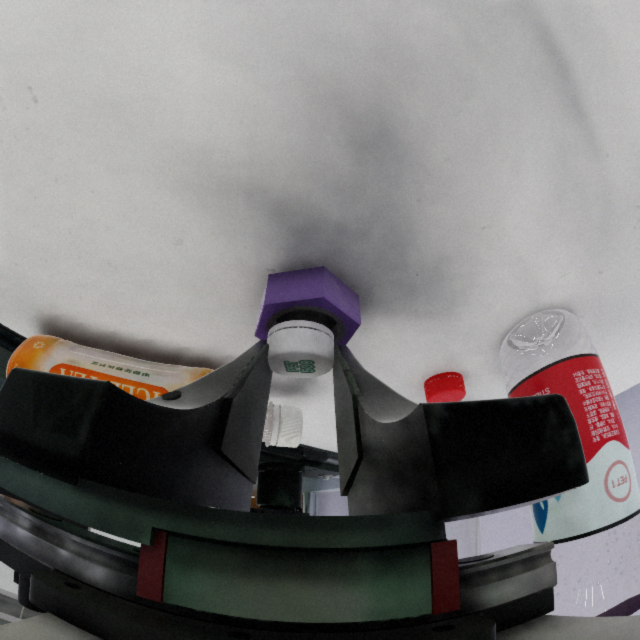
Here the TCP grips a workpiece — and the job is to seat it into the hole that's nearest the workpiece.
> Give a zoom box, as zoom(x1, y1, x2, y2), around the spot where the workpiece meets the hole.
zoom(260, 290, 390, 420)
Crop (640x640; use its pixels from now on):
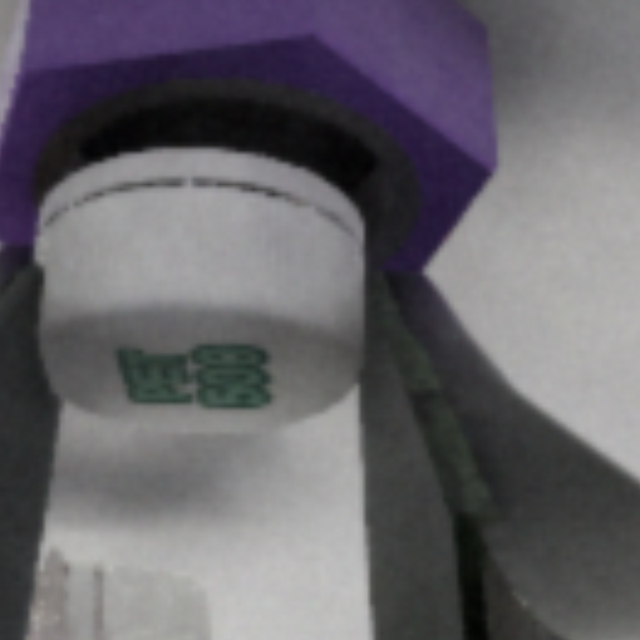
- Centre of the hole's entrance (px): (226, 203)
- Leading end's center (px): (201, 232)
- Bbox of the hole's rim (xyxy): [61, 98, 390, 291]
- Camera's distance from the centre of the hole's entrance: 15.0 cm
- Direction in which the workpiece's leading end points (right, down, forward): [0.01, -0.85, 0.52]
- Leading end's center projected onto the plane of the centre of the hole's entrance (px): (203, 200)
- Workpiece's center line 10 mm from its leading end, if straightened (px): (196, 325)
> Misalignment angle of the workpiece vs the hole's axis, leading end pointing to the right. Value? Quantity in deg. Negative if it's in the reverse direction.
0
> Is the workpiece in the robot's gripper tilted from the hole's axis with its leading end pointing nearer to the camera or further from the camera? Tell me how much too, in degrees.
6° nearer
